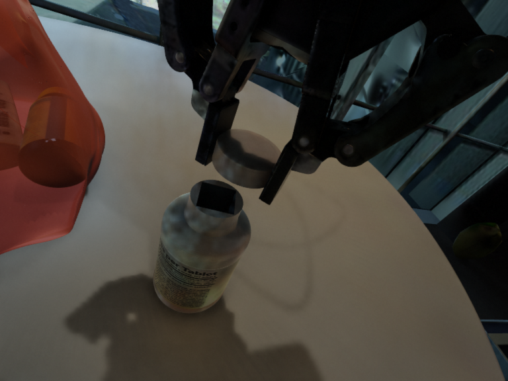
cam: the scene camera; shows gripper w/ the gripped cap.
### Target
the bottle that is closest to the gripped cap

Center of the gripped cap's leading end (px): [244, 165]
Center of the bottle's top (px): [217, 197]
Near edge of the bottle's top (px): [210, 216]
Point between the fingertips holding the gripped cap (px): [238, 176]
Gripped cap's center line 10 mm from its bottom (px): [249, 152]
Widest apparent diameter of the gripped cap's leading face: 66 px
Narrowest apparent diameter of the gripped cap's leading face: 38 px
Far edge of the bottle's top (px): [223, 181]
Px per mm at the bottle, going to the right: 1.8
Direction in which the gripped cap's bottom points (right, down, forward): [-0.33, 0.70, 0.63]
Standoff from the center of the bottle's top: 15.0 mm
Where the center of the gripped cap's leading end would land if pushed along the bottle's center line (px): [237, 184]
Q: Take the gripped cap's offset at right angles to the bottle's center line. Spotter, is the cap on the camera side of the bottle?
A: No
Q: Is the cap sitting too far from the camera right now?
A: Yes
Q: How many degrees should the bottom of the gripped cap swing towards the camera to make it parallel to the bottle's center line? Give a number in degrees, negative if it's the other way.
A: 2
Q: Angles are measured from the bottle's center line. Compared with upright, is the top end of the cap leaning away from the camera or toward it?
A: toward
